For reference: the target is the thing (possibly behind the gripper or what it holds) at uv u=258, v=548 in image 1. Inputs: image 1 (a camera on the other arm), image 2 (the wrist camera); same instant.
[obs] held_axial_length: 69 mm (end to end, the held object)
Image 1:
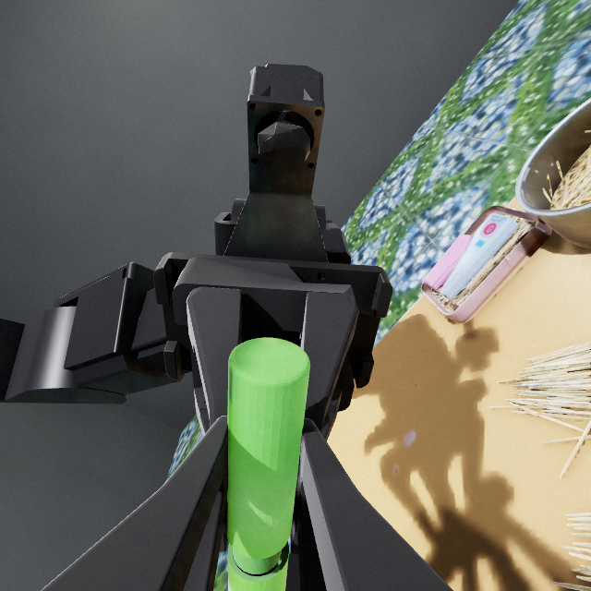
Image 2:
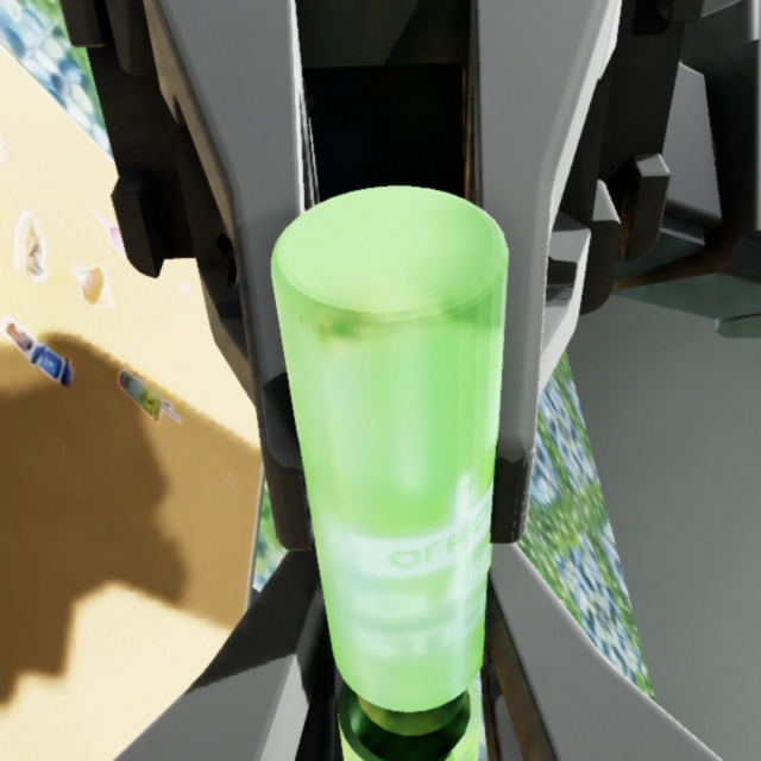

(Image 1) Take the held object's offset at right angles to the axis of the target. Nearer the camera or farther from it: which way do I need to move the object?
Farther from it.
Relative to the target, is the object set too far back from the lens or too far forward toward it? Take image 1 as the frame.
Too far forward toward the lens, 1.8 mm.
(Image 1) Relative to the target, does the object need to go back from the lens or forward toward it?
Back from the lens, 1.8 mm.
